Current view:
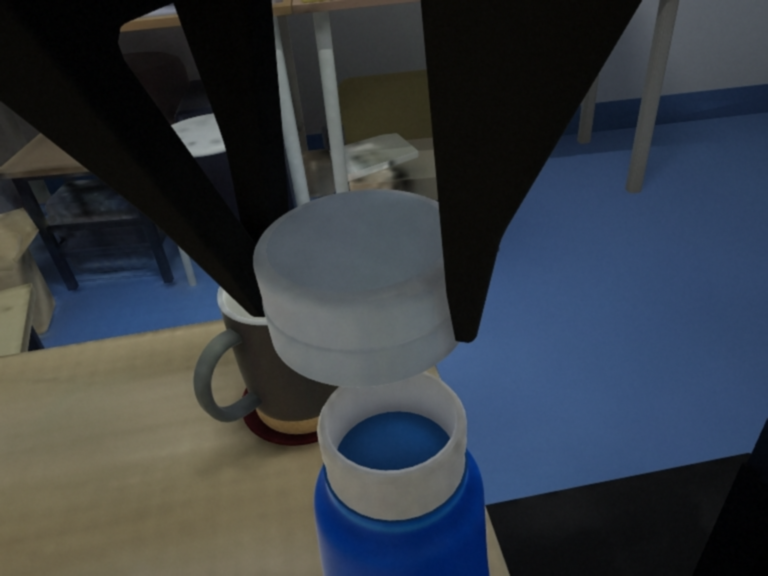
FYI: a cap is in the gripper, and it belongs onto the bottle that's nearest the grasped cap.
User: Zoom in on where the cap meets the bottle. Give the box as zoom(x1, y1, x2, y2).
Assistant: zoom(210, 200, 560, 550)
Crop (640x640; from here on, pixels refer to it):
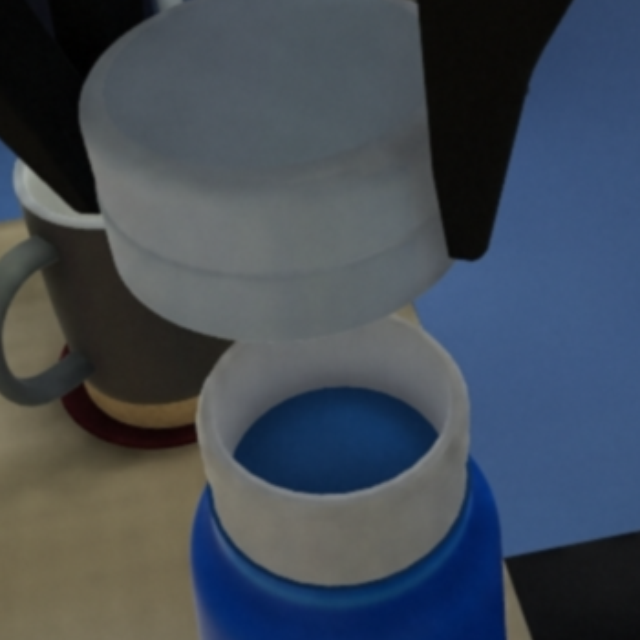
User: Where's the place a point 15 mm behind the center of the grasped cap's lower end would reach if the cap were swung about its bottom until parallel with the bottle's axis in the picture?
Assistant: (278, 104)
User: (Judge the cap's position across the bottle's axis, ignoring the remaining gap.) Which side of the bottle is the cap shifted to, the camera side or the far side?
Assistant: The far side, 2.1 mm.
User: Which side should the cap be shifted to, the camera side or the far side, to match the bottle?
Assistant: The camera side, 2.1 mm.
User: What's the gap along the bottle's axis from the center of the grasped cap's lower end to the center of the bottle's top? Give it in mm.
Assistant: 28.6 mm
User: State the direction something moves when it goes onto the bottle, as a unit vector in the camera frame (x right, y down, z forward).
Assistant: [0.07, 0.81, 0.58]
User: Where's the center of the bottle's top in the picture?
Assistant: (331, 395)
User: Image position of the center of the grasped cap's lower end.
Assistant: (291, 214)
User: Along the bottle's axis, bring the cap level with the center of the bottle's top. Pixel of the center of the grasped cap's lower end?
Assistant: (311, 385)
